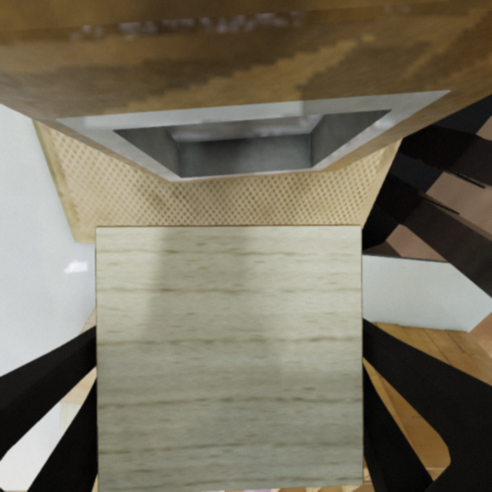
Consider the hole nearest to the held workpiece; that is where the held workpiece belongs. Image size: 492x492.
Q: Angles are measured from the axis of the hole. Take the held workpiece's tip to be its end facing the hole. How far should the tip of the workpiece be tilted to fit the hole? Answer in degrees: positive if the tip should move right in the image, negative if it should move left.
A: -4°
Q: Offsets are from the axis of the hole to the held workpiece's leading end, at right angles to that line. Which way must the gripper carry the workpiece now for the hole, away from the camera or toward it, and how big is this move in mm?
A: Away from the camera, 2.8 mm.
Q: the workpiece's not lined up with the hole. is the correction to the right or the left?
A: to the right
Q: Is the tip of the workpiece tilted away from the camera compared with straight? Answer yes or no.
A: yes
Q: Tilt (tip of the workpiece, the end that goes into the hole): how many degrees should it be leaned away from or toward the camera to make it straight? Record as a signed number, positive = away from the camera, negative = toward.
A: -6°
